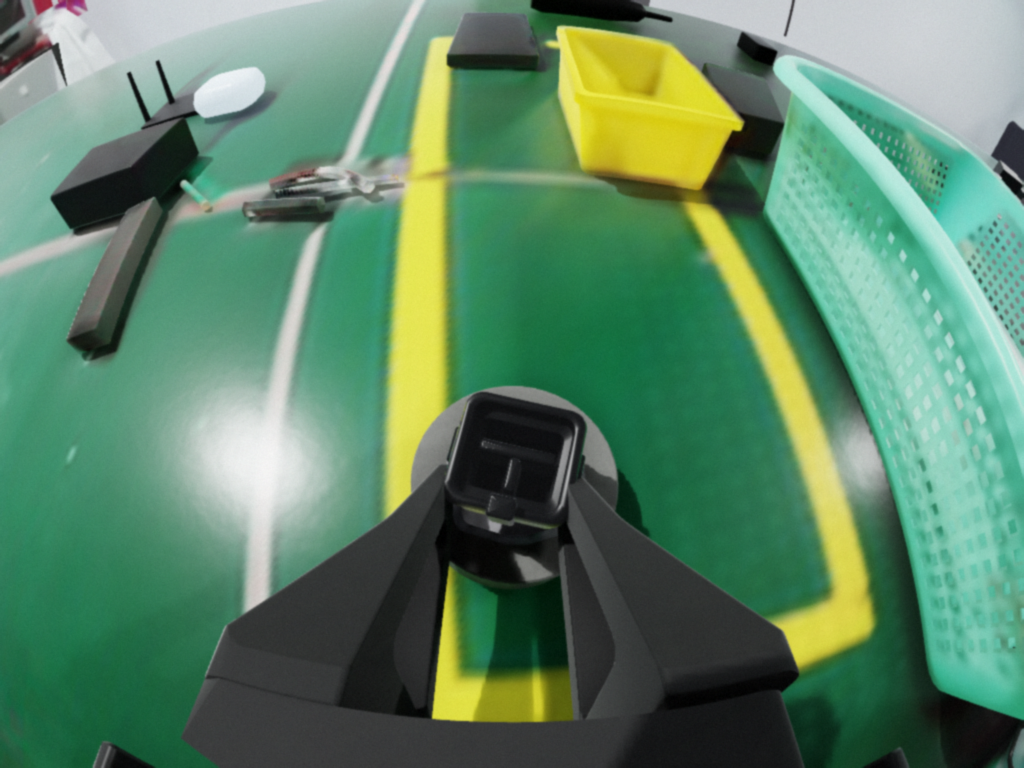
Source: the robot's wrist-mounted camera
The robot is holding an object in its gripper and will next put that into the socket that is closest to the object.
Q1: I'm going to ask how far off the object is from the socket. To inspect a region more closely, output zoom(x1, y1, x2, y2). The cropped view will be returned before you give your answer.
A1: zoom(390, 390, 600, 600)
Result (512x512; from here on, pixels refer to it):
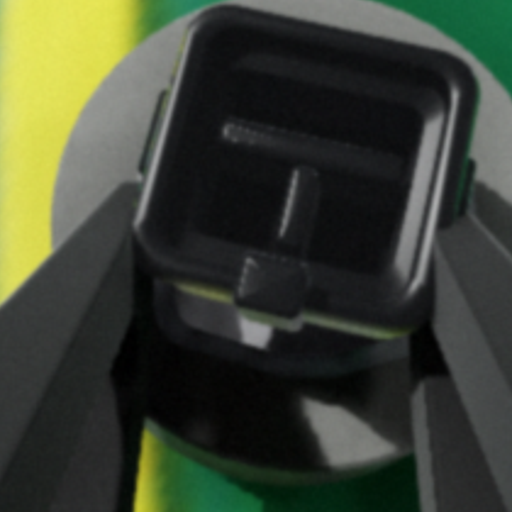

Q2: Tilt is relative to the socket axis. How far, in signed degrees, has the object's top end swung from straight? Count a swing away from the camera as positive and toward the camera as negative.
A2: -7°

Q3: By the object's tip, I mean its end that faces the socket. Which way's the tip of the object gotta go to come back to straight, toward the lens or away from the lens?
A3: Toward

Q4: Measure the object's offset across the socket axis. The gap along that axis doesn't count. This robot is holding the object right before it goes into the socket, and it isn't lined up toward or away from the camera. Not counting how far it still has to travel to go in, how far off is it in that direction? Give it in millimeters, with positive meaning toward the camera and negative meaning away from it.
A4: +1 mm

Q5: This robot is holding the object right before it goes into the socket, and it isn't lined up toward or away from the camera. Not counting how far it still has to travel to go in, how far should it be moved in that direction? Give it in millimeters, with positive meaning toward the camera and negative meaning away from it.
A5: -1 mm
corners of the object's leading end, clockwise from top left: x=223, y=79, x=448, y=130, x=400, y=344, x=165, y=287

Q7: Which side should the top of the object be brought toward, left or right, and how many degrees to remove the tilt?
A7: Right, 4°
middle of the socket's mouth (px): x=308, y=213
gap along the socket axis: 4 mm
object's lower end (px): x=309, y=209

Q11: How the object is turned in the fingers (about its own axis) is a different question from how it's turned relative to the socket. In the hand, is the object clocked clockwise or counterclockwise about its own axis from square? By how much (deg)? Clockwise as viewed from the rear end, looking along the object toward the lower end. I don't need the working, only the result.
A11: clockwise, 13 degrees
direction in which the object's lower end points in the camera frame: [0.02, 0.39, 0.92]
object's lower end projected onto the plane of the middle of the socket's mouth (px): x=307, y=218
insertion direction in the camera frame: [-0.07, 0.49, 0.87]
